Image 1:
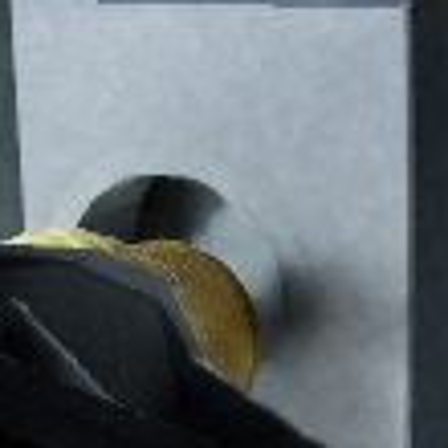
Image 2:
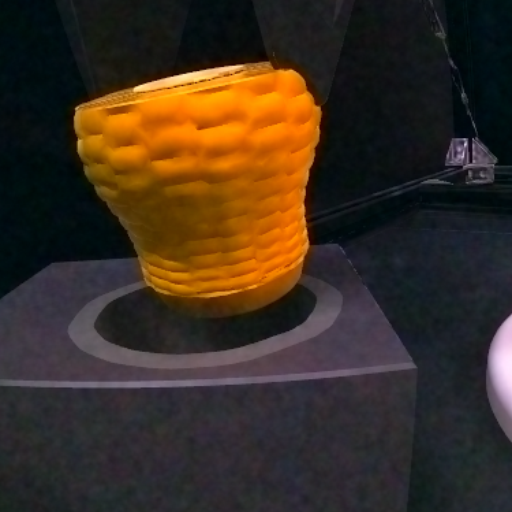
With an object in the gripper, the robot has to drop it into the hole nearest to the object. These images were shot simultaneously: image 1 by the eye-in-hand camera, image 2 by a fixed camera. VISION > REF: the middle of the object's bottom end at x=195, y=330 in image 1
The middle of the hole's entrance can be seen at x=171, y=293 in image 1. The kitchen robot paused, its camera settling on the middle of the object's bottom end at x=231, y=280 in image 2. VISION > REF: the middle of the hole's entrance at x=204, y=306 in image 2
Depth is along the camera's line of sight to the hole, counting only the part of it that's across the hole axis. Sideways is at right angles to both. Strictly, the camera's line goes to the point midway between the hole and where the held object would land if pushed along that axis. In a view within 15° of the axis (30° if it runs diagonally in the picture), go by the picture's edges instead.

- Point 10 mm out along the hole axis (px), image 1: x=138, y=313
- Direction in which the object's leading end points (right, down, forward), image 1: [0.67, -0.08, 0.74]
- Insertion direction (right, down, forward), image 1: [0.52, -0.18, 0.84]
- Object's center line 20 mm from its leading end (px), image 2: x=208, y=172
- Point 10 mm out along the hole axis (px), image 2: x=198, y=248
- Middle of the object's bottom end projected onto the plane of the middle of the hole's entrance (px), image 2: x=232, y=294
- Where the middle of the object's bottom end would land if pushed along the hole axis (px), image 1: x=203, y=325
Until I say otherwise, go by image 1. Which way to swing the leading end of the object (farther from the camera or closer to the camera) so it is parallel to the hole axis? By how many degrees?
5.7° farther
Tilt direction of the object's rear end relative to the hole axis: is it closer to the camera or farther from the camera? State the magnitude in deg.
5.7° farther
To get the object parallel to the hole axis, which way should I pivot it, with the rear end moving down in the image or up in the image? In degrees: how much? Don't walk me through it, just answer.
10.6° down
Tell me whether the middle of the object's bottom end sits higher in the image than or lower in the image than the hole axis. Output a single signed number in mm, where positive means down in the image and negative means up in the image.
+6.7
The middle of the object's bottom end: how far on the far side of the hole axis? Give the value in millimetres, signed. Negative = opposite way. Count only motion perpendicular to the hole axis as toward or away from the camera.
-1.7
